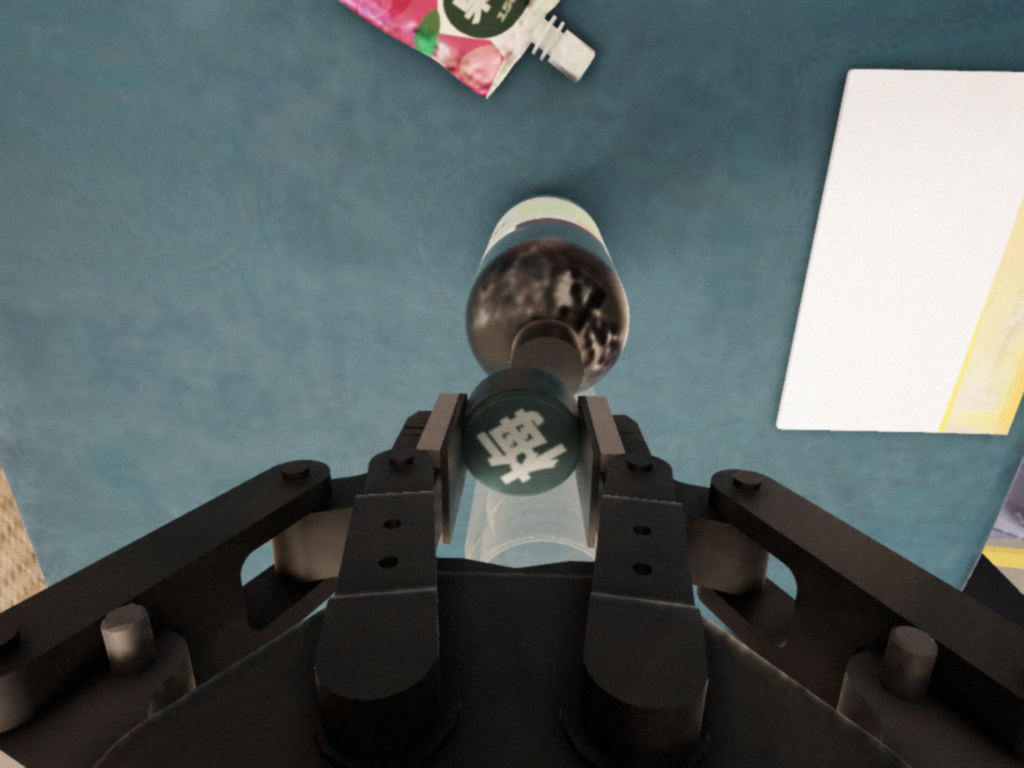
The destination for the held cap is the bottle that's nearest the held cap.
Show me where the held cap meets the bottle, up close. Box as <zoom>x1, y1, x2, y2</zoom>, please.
<zoom>420, 310, 650, 540</zoom>
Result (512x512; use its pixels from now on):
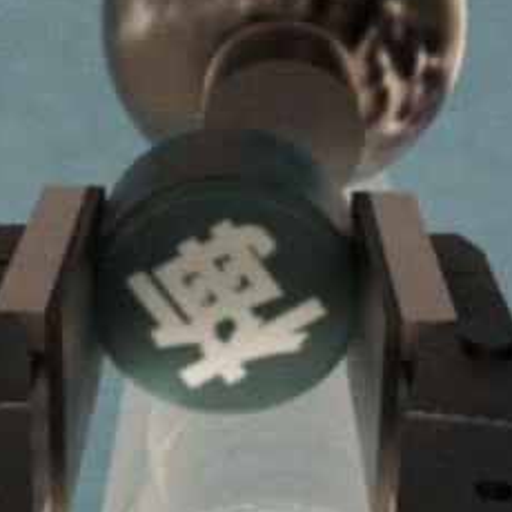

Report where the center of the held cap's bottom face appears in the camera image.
(227, 241)

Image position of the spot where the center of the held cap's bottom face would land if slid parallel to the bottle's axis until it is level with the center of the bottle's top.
(235, 111)

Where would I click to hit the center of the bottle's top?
(282, 137)

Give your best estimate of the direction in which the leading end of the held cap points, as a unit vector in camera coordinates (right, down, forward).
[0.03, -0.42, 0.91]

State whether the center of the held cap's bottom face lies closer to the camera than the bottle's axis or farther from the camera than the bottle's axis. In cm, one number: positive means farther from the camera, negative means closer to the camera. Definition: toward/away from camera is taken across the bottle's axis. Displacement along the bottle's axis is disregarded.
-0.39

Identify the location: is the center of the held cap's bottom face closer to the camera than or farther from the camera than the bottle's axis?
Closer

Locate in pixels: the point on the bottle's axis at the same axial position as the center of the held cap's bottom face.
(283, 271)

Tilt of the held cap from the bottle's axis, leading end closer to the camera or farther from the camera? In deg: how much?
0°
